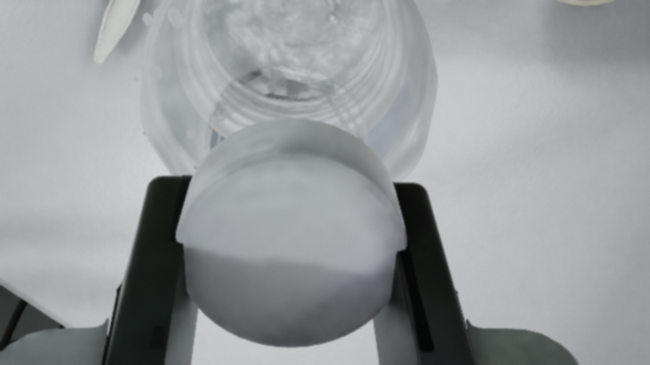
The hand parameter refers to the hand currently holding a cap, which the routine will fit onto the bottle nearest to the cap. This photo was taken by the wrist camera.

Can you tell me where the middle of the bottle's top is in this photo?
[285, 163]
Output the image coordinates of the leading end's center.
[292, 212]
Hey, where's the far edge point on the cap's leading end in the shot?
[288, 298]
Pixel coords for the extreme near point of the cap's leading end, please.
[296, 114]
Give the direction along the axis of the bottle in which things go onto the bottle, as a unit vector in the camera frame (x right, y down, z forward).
[-0.03, -0.34, 0.94]
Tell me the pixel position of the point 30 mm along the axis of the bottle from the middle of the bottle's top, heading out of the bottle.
[280, 255]
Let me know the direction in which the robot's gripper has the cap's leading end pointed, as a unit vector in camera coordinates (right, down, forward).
[-0.04, -0.45, 0.89]
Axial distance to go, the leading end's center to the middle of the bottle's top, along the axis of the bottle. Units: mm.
4 mm
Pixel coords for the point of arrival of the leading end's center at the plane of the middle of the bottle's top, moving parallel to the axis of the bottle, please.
[292, 202]
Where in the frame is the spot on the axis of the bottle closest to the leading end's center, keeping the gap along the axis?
[285, 172]
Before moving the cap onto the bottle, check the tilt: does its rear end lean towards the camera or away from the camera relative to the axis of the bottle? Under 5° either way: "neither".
away
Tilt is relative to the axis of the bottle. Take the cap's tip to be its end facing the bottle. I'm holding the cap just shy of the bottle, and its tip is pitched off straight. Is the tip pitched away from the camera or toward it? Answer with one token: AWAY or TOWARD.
TOWARD
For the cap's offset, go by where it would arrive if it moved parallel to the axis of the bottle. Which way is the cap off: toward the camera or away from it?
Away from the camera, 6 mm.
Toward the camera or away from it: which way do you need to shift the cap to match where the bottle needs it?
Toward
